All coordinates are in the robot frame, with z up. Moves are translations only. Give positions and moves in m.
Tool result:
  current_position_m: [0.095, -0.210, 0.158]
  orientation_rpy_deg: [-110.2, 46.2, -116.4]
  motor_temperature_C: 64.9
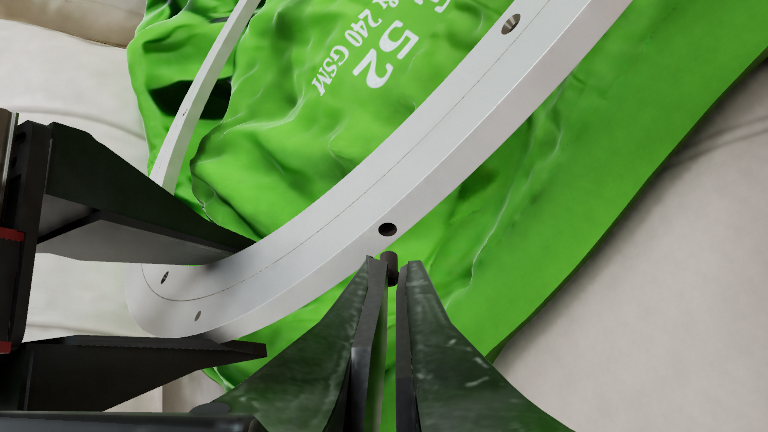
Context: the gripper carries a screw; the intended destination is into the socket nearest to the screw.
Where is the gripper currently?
[0.095, -0.210, 0.158]

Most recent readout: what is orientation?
[-110.2, 46.2, -116.4]
